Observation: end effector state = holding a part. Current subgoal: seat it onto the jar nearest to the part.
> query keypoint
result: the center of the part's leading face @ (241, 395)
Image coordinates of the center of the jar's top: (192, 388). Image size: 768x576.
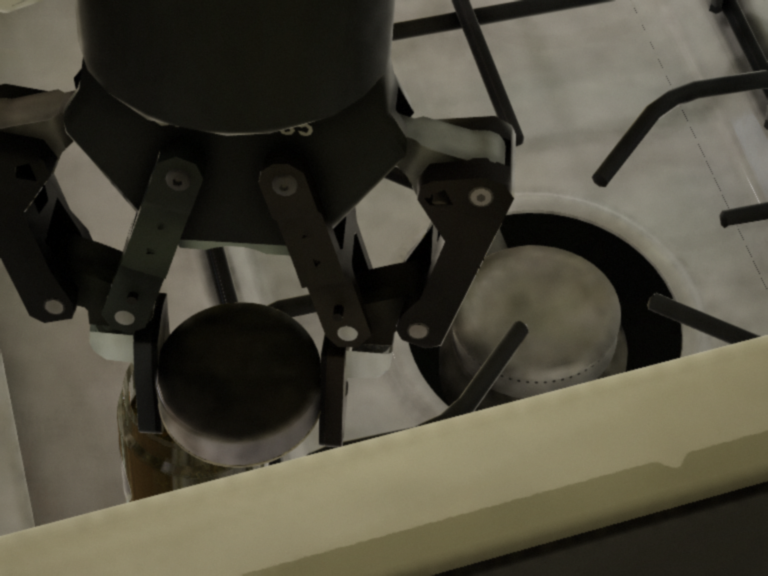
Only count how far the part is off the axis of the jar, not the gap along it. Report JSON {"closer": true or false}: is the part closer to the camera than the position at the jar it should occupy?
{"closer": true}
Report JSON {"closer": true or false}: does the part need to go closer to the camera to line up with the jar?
{"closer": false}
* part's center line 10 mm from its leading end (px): (238, 376)
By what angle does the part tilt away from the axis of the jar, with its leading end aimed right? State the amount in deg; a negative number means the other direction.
4
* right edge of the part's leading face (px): (324, 389)
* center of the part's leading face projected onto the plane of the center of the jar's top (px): (241, 433)
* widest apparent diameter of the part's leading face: 166 px
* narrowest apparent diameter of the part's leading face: 141 px
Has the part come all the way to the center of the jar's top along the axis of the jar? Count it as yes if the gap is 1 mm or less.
no
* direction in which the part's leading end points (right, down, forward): [0.01, 0.56, 0.83]
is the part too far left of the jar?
no
